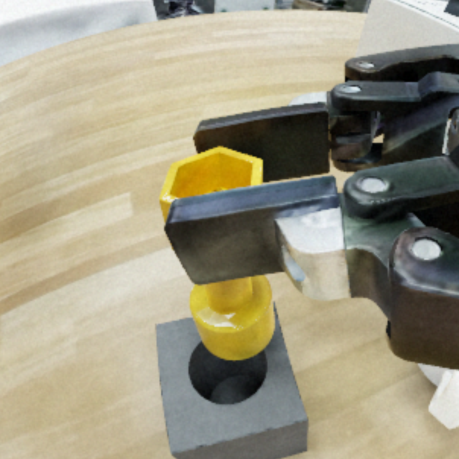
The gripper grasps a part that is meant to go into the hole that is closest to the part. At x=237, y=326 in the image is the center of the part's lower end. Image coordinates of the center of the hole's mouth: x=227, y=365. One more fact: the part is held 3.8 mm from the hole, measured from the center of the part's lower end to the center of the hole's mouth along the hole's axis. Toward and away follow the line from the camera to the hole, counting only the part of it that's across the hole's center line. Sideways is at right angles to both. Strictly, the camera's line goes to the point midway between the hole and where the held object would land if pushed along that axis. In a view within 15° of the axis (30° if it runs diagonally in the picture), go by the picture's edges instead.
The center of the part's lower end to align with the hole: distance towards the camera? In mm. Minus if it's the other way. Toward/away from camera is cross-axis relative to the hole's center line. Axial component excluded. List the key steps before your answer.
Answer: Leading end at x=237, y=326, hole at x=227, y=365
Gap along the axis ≈ 3.8 mm
Pushed straight in, it lands at x=238, y=332
Its miss has a component of 29.5 px farther from the camera
Scale that way ≈ 2.36 px/mm
Offset = 29.5 / 2.36 = 12.5 mm
=> +12.5
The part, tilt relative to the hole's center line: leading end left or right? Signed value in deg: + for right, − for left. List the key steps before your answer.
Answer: Leading end at x=237, y=326
50 mm back along its center line: x=218, y=226
If it were straight, that would be at x=223, y=225
The difference has a component of 4.8 px left
At about 3.53 px/mm, that's 4.8 / 3.53 = 1.4 mm
Its top leans asin(1.4 / 50) = 2° that way, so its leading end points right
=> +2
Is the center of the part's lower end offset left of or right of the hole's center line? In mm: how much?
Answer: 7.2 mm right
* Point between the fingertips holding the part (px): x=190, y=196
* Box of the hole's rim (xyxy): [188, 329, 267, 404]
